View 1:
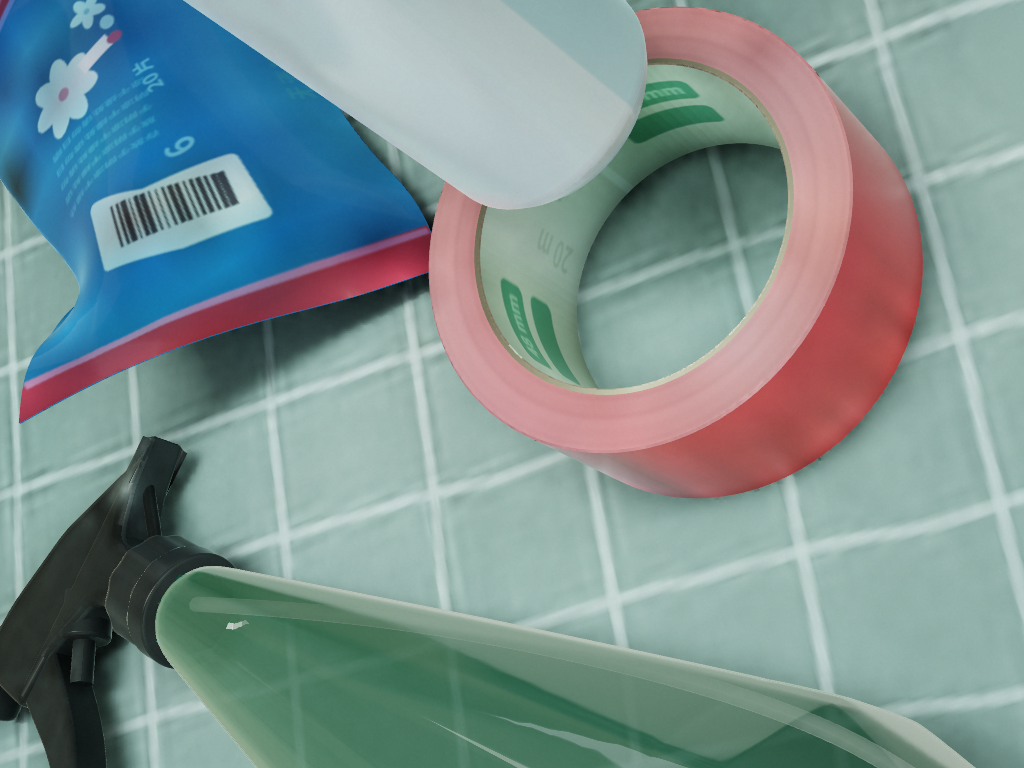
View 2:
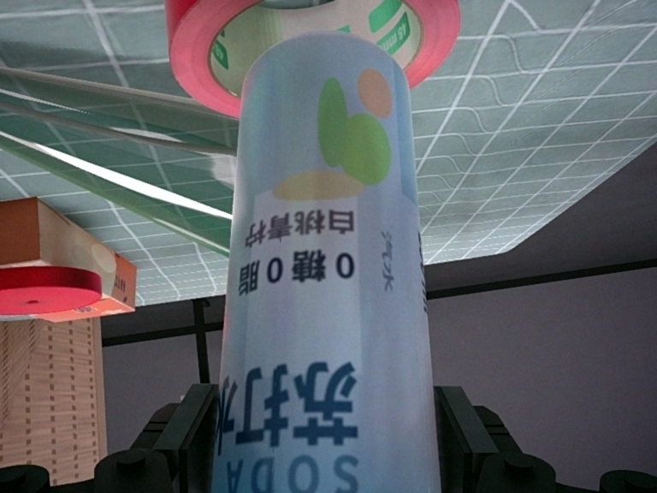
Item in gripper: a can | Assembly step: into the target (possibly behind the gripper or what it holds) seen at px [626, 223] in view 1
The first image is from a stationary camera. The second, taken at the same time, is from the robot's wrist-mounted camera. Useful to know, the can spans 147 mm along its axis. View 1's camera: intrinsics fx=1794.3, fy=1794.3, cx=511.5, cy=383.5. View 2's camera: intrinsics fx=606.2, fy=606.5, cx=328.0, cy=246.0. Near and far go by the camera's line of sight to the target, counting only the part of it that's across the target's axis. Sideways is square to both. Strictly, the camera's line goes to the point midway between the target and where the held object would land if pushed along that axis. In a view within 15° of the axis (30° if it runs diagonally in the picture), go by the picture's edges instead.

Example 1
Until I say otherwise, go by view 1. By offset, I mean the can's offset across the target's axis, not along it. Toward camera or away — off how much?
16 mm away from the camera.
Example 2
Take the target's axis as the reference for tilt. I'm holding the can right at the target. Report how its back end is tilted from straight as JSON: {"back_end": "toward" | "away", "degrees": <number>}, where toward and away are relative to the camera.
{"back_end": "away", "degrees": 14}
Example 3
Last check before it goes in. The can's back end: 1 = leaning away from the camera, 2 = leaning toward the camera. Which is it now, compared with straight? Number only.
1
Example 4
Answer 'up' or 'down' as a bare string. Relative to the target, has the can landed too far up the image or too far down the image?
up
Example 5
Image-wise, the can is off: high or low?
High
